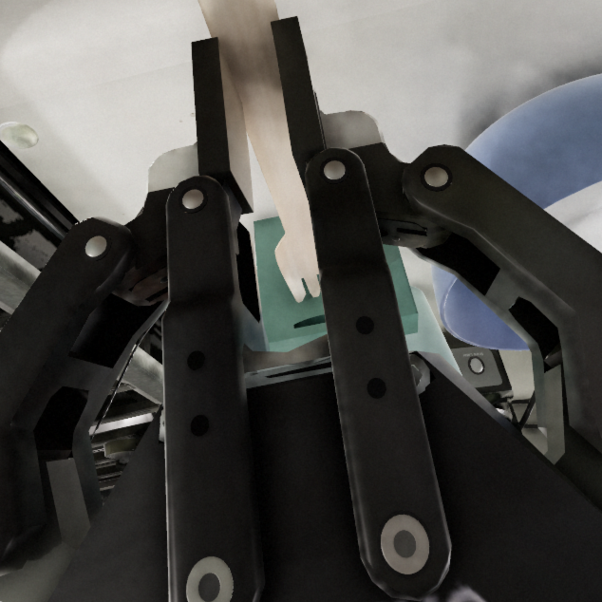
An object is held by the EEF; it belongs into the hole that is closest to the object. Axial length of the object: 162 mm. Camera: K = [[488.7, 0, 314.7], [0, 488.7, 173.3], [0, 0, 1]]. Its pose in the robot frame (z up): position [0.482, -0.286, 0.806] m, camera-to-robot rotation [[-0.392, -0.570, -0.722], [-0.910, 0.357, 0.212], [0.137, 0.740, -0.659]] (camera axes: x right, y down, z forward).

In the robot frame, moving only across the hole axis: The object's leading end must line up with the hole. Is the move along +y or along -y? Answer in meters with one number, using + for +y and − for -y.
0.0019
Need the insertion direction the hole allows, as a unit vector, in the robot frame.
[-0.97, 0.26, 0.00]
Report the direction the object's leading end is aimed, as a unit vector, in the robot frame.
[-0.97, 0.26, 0.00]
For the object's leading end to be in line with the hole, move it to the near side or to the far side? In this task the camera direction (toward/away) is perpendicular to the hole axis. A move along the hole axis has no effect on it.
Near side
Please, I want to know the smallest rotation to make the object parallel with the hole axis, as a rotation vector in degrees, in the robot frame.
[0, 0, 0]
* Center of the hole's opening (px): [323, 318]
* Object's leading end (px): [323, 295]
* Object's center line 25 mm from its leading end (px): [315, 268]
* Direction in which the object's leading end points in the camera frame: [0.15, 0.64, 0.75]
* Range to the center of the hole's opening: 23.0 cm
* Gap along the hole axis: 0.0023 m
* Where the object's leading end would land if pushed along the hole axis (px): [324, 297]
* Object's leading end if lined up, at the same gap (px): [322, 316]
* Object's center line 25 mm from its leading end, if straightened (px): [315, 268]
